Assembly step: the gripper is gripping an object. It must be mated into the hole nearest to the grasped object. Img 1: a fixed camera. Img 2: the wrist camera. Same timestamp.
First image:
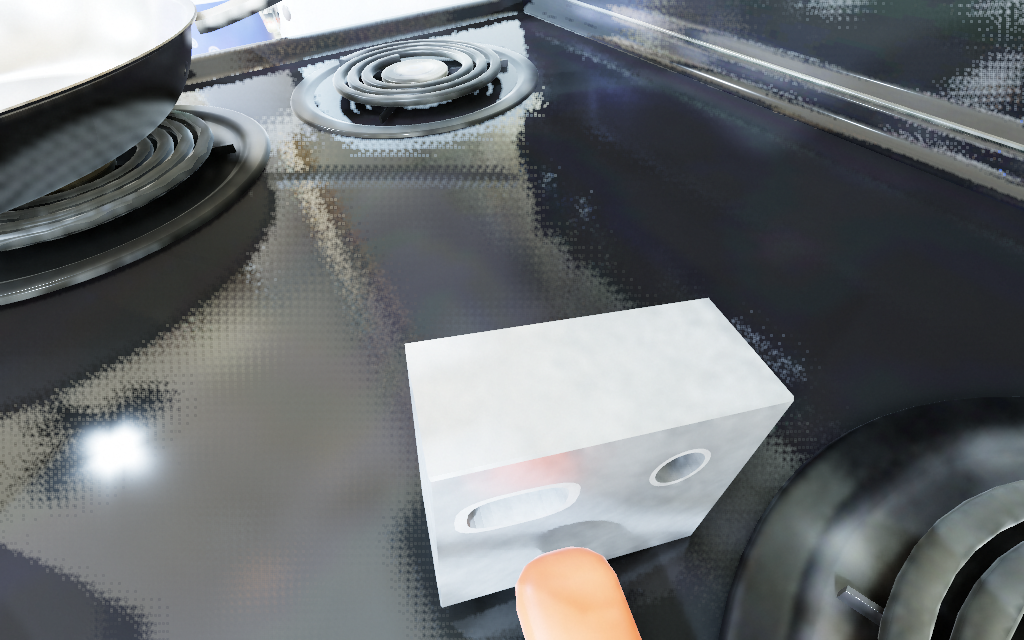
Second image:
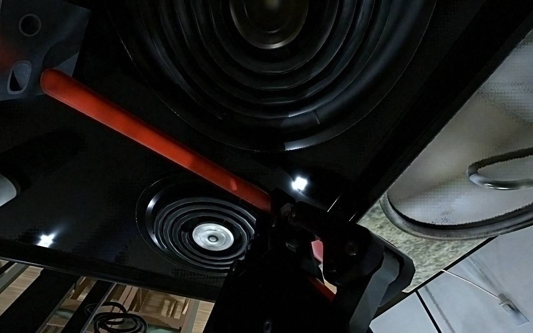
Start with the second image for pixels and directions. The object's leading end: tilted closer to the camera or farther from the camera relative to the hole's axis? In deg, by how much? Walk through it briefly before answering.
If it were straight, the object would be seen about 59° from end-on
It's seen about 58° from end-on
Its back end leans 59 - 58 = 1° closer to the camera, so its leading end points farther from the camera
Final answer: Farther, 1°

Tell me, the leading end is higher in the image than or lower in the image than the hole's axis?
Higher

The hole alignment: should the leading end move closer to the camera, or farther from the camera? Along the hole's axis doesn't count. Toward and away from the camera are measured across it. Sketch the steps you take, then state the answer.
The second image: leading end at (44, 76), hole at (19, 77)
The first image: leading end at (554, 555), hole at (519, 508)
Let g be the gap along the axis, d the offset away from the second image's camera, and s the offset downward in the second image
s ≈ -7.2 mm
In the second image it looks 7.1 mm out along the axis: 0.84 g + 0.55 d + 0.01 s = 7.1
In the first image it looks 3.4 mm across the axis (right is positive): -0.67 d - 0.74 s = 3.4
Solving: g = 6.7 mm, d = 2.9 mm
Final answer: Closer

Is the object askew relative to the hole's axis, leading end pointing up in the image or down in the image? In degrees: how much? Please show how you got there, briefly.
Leading end at (44, 76)
50 mm back along its center line: (127, 123)
If it were straight, that would be at (128, 123)
The difference has a component of 1.0 px down in the image
At about 1.51 px/mm, that's 1.0 / 1.51 = 0.7 mm
Its back end leans asin(0.7 / 50) = 1° that way, so its leading end points up in the image
Final answer: Up, 1°
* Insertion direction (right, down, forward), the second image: [-0.82, -0.50, -0.30]
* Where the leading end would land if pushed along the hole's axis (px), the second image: (31, 69)
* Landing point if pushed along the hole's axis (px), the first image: (541, 517)

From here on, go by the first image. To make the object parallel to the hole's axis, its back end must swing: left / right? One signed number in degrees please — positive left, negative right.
0
